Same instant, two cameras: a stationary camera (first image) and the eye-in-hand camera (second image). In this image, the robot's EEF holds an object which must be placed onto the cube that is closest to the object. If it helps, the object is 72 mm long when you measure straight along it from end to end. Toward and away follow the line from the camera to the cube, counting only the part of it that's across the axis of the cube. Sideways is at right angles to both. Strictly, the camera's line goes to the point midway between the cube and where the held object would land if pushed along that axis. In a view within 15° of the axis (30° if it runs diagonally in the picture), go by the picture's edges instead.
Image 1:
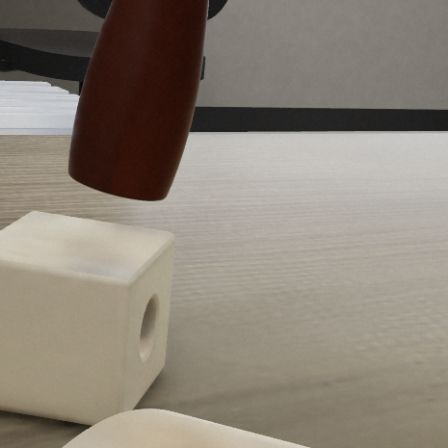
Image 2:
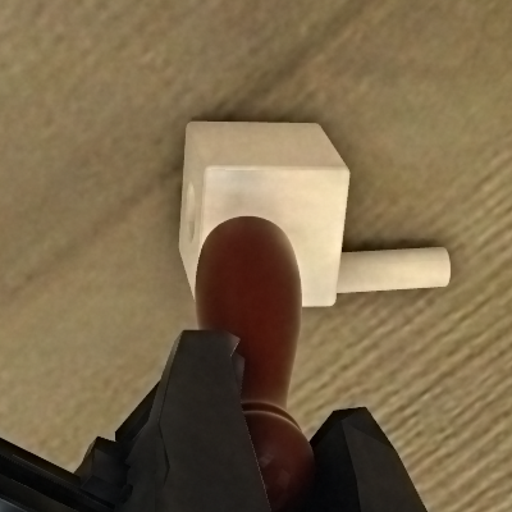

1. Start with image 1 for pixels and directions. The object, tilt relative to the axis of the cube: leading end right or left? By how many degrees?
Left, 10 deg
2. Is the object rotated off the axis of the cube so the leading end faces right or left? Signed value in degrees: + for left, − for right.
10
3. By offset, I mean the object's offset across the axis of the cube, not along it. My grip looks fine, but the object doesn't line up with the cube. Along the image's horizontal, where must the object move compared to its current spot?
To the left of it.
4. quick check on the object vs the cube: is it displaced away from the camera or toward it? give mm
toward the camera, 5 mm
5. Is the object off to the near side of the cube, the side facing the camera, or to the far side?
near
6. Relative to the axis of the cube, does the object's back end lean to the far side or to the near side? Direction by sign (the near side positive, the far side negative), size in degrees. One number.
-2
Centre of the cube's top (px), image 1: (77, 239)
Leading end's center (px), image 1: (117, 186)
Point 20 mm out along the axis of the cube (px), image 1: (83, 128)
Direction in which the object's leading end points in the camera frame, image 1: [-0.28, 0.93, 0.22]
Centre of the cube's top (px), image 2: (273, 241)
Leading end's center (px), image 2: (247, 254)
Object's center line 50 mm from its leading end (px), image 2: (252, 416)
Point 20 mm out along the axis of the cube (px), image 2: (293, 288)
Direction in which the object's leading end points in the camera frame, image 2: [-0.03, -0.48, 0.87]
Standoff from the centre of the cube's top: 11 mm
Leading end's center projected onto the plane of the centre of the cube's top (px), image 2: (237, 229)
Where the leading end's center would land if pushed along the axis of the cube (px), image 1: (112, 249)
